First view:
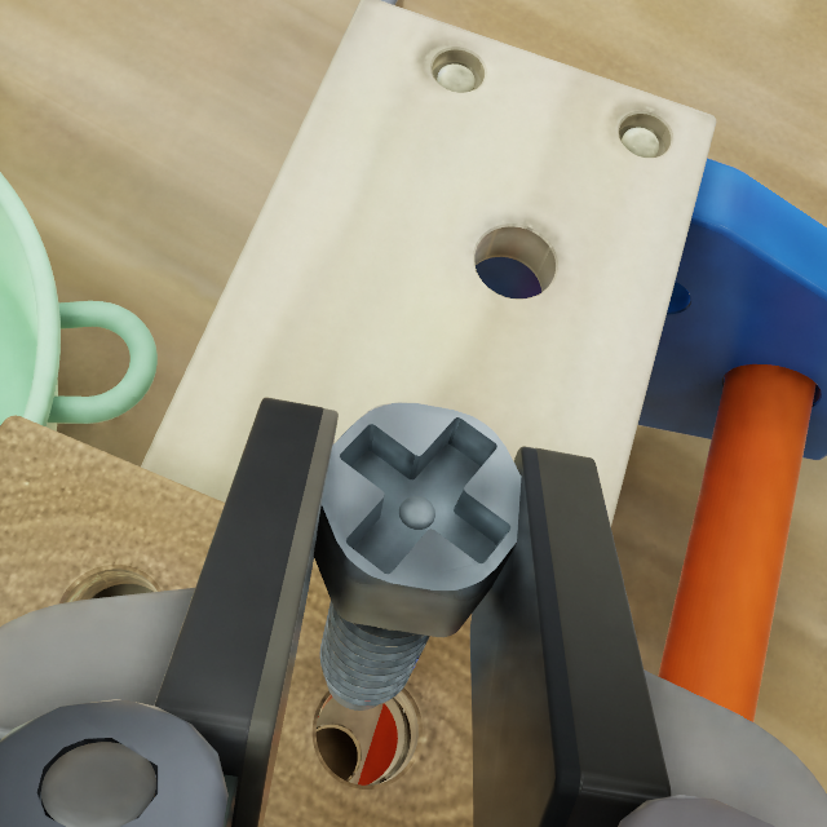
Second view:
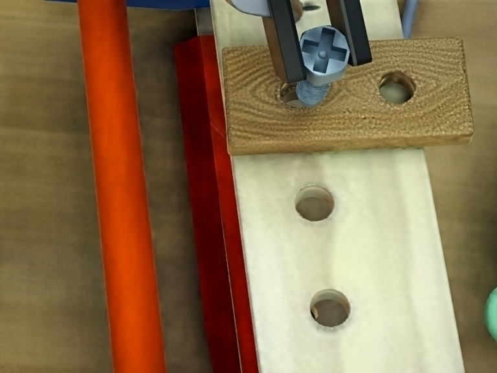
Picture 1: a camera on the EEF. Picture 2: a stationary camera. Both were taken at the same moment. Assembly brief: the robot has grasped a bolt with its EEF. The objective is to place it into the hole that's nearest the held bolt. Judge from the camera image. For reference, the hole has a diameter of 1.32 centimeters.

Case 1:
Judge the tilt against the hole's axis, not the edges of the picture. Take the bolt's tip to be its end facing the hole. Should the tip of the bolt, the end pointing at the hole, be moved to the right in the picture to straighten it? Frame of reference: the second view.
Yes

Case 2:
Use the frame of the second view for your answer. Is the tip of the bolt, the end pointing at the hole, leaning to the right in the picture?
No

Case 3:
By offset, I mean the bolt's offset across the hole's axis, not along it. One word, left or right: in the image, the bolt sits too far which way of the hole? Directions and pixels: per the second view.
right

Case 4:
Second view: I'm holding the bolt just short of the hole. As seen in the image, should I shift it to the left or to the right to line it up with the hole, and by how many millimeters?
To the left, 4.4 mm

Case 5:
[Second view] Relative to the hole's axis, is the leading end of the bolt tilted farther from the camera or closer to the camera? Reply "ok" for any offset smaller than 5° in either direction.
farther

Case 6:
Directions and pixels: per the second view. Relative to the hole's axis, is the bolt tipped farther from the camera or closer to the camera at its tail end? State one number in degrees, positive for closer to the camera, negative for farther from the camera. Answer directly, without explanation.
9.6

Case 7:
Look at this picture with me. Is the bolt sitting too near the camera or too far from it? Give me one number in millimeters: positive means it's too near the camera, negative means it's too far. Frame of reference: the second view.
+4.2 mm

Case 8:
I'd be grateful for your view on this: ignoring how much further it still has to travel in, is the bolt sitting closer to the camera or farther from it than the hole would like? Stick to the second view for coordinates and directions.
closer

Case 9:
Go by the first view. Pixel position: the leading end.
(359, 678)

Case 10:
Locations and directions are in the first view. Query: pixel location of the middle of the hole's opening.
(367, 730)

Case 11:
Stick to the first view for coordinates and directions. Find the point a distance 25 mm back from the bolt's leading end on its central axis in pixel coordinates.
(383, 608)

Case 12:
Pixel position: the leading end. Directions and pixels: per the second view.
(309, 96)

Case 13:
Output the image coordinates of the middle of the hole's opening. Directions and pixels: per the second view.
(297, 91)

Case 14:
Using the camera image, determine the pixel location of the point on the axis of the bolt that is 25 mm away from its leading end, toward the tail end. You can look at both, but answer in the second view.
(316, 75)

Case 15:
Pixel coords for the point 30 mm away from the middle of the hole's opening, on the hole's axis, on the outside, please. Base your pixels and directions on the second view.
(302, 51)

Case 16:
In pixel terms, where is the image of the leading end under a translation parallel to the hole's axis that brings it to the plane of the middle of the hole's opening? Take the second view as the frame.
(308, 102)

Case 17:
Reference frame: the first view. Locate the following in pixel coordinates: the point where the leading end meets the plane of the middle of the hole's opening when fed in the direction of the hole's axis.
(356, 682)

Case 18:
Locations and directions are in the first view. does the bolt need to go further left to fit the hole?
no

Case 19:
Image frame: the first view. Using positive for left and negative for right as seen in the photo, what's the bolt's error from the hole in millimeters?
+1.5 mm
